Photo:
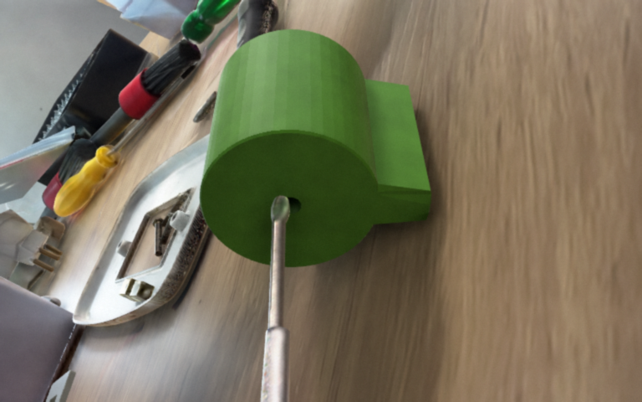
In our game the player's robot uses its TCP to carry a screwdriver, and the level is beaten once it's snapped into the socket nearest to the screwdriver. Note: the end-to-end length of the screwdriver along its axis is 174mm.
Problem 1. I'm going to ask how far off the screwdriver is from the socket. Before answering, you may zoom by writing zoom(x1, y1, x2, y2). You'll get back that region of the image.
zoom(180, 140, 350, 310)
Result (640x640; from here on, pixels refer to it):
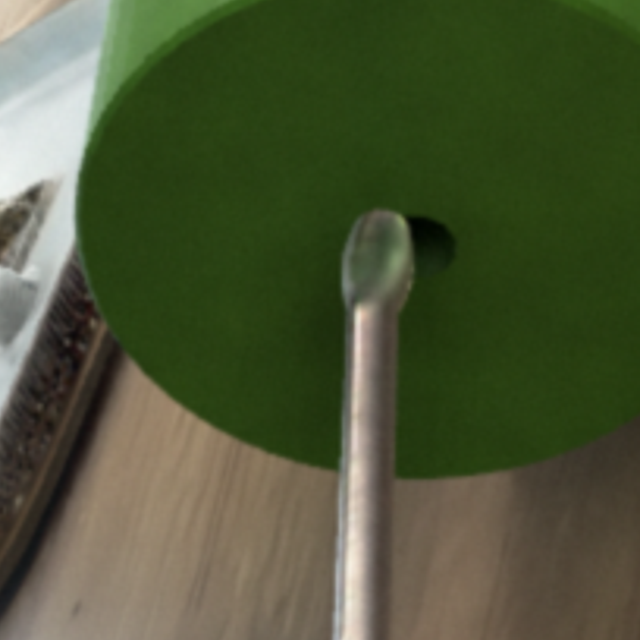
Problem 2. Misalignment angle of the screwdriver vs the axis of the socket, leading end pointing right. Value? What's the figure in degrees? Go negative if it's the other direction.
0
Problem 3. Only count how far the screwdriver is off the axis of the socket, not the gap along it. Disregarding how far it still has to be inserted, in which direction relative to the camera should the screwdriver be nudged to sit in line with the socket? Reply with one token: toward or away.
away
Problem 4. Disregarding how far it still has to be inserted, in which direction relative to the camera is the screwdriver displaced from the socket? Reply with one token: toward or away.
toward
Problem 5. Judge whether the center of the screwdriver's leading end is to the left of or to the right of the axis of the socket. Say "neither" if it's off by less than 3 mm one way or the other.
neither
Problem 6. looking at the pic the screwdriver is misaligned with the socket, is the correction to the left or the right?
to the right
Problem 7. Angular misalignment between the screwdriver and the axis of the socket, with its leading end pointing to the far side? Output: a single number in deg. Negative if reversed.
-8
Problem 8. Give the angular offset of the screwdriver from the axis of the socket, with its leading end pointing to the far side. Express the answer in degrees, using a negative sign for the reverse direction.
-8
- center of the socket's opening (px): (414, 248)
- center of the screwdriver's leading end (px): (380, 226)
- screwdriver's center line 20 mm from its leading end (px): (368, 506)
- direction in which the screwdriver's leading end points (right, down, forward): [0.00, -0.75, 0.66]
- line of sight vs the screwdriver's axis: 49 degrees
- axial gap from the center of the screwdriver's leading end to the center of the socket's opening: 1.0 mm
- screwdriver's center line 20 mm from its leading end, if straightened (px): (370, 472)
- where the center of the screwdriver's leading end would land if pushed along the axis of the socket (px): (381, 215)
